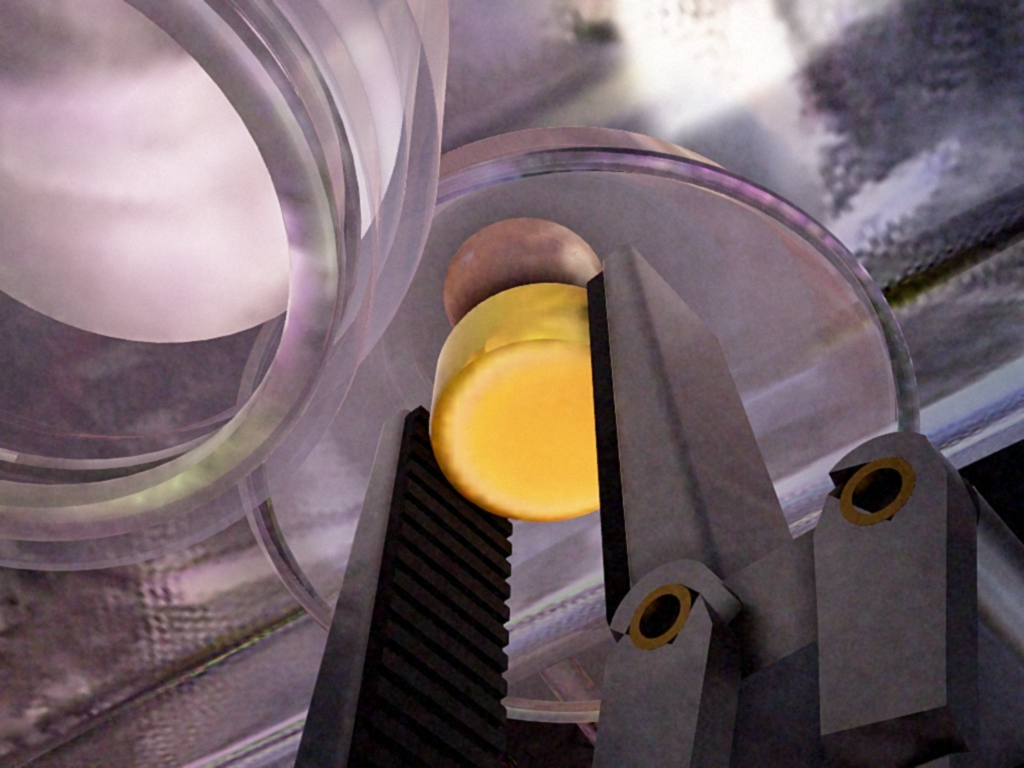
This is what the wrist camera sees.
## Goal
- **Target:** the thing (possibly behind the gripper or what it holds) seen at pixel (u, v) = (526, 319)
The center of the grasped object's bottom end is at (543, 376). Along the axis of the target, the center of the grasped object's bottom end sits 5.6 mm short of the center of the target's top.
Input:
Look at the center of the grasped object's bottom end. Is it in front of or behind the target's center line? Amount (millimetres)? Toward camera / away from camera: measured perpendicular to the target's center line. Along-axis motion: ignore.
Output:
Behind, 7 mm
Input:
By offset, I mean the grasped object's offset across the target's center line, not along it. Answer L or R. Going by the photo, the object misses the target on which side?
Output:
R
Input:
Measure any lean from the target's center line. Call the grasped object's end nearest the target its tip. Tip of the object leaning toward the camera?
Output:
Yes
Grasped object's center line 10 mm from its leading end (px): (546, 418)
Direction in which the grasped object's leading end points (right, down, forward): [-0.02, -0.58, 0.82]
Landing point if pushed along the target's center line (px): (542, 358)
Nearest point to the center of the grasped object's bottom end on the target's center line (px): (527, 336)
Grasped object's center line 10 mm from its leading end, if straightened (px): (546, 412)
